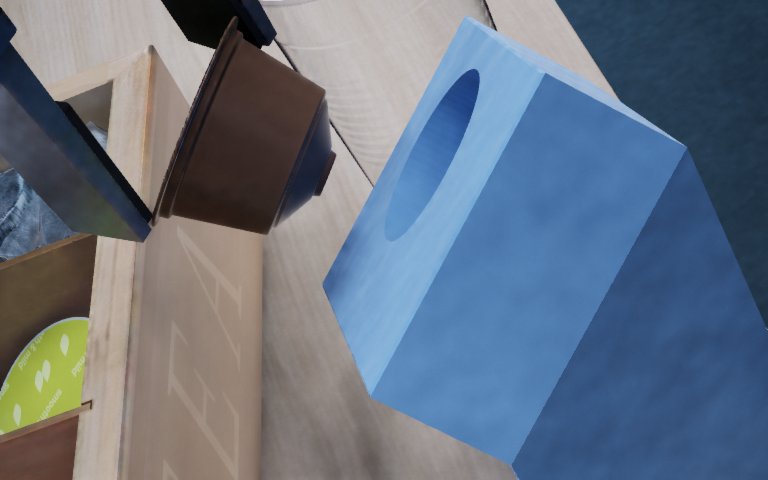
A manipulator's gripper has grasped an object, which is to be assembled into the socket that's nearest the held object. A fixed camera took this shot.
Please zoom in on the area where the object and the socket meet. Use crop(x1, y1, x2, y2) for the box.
crop(110, 0, 580, 470)
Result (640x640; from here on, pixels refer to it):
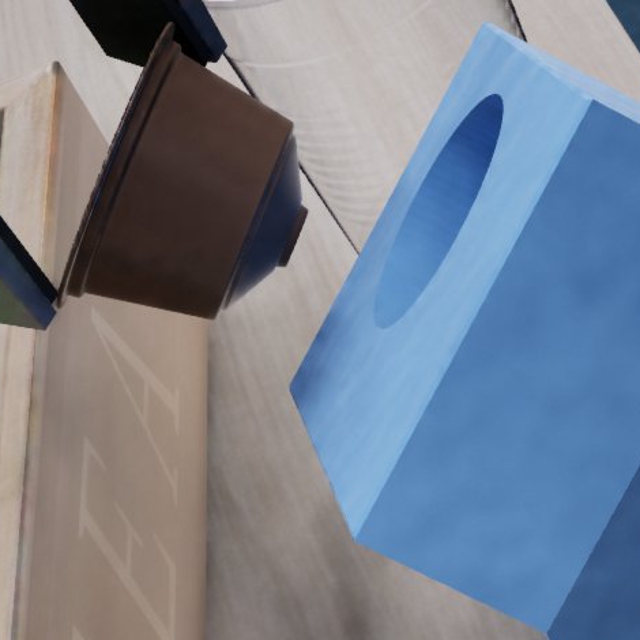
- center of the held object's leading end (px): [297, 239]
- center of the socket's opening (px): [437, 211]
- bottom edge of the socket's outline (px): [377, 328]
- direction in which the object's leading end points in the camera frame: [0.93, 0.37, 0.04]
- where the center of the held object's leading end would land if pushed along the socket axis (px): [369, 275]
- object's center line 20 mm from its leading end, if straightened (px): [197, 188]

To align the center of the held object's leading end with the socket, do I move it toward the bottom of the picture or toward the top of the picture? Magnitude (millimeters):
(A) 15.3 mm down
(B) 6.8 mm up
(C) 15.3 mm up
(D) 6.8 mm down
C

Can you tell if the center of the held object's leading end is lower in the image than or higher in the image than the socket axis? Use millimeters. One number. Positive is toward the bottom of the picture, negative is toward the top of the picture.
15.3

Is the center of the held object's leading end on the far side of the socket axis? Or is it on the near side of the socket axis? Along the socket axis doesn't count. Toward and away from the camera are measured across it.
far side

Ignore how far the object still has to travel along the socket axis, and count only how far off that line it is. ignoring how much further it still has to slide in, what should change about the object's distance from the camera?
make it closer

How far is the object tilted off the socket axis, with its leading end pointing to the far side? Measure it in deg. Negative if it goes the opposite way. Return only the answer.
-10
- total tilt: 11°
